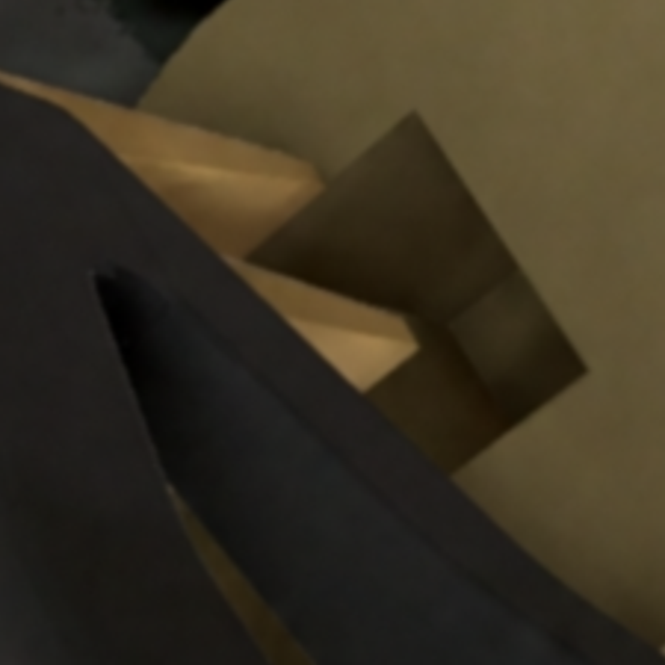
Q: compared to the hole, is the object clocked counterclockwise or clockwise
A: clockwise

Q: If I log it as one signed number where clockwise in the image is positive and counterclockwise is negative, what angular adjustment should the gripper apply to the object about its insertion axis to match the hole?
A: -2°

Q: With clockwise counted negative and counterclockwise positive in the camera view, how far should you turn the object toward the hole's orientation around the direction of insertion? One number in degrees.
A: +2°

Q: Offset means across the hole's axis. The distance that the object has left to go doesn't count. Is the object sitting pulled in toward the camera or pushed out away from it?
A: Pushed out away from the camera, 6 mm.
